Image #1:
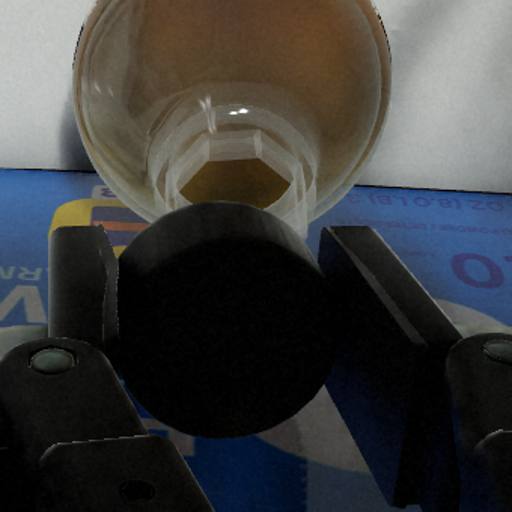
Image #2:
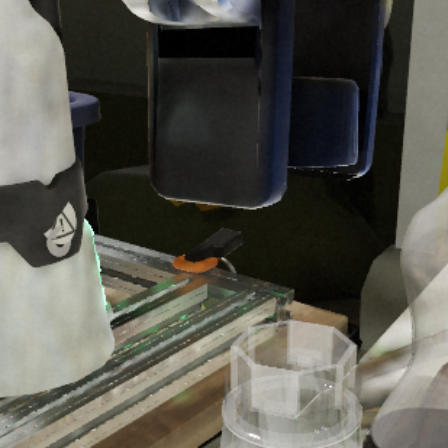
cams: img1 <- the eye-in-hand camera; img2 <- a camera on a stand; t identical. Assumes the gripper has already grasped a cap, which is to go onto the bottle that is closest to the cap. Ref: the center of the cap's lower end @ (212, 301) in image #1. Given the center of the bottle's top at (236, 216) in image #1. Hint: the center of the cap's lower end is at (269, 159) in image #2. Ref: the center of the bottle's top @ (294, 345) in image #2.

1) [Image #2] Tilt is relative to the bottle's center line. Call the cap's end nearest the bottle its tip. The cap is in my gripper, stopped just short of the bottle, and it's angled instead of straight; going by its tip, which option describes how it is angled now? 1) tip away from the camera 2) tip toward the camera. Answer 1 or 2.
2
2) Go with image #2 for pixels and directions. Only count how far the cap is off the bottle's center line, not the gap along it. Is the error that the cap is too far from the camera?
No
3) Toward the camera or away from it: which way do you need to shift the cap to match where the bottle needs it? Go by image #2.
Away
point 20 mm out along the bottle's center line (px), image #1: (239, 270)
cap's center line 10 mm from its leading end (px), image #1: (225, 334)
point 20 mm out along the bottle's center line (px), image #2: (296, 247)
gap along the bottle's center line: 37 mm
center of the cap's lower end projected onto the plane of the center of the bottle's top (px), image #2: (269, 350)
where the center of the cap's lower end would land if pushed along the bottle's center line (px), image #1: (212, 197)
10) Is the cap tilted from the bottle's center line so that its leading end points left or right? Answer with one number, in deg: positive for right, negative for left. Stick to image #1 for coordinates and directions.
-10.1
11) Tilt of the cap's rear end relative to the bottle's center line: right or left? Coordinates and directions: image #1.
right
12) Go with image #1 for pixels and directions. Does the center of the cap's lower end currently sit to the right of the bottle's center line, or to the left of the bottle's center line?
left
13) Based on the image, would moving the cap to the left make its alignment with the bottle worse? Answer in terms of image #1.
Yes
